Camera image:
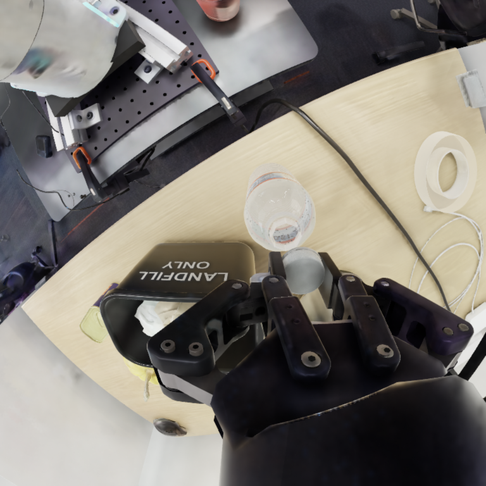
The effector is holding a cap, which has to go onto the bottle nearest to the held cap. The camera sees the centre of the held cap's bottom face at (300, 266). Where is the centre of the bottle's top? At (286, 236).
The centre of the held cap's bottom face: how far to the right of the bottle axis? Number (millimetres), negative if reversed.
3.6
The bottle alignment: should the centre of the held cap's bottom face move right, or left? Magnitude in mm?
3.6 mm left
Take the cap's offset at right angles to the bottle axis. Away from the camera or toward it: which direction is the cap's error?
Away from the camera.
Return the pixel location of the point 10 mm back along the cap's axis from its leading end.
(302, 275)
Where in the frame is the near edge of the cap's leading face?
(294, 247)
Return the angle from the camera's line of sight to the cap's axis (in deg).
32
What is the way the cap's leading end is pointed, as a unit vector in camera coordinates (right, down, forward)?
[0.04, -0.42, 0.91]
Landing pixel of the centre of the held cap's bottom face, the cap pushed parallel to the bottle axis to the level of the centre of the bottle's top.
(294, 247)
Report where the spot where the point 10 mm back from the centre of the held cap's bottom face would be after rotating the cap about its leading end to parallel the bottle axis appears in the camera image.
(302, 275)
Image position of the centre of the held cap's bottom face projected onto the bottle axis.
(290, 254)
